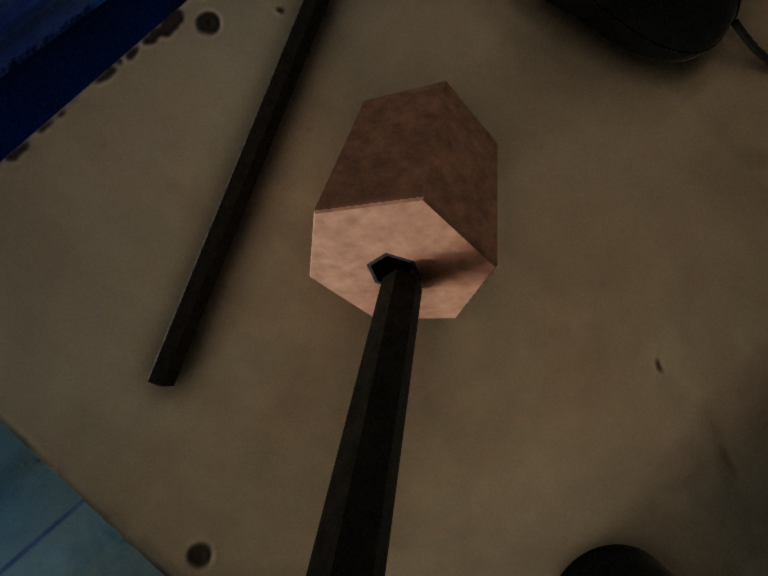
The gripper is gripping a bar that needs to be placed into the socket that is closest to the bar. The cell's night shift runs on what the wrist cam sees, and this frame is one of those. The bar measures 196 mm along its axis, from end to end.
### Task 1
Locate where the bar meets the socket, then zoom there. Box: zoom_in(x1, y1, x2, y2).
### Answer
zoom_in(300, 230, 520, 450)
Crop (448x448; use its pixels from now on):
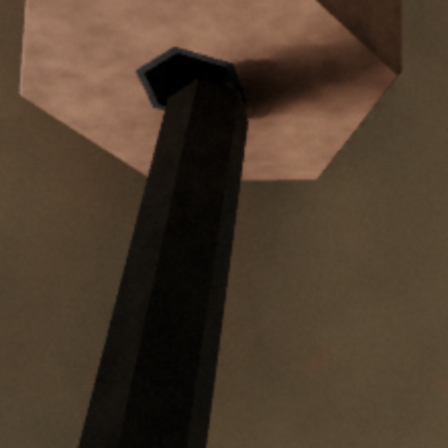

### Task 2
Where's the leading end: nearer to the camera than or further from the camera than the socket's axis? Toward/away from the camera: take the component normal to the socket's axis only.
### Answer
further

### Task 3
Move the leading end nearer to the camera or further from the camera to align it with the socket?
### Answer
nearer

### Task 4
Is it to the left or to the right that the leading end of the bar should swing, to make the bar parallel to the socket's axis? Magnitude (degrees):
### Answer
0°

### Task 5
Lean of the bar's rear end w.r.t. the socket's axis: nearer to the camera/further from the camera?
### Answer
nearer

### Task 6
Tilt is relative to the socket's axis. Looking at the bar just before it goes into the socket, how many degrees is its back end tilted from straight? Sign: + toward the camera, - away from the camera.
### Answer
+10°

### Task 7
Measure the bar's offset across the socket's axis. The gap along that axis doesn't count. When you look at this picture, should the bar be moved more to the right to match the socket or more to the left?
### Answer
left

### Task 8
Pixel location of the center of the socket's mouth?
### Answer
(191, 86)

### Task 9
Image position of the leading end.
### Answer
(208, 110)

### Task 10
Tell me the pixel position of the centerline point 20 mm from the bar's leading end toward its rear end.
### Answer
(182, 243)

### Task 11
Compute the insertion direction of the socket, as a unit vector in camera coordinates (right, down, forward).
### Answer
[0.19, -0.79, 0.58]

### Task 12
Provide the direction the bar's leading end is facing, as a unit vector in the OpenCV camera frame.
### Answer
[0.17, -0.68, 0.72]

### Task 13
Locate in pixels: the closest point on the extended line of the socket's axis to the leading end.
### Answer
(188, 99)

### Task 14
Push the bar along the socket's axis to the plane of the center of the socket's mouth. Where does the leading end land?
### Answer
(210, 98)
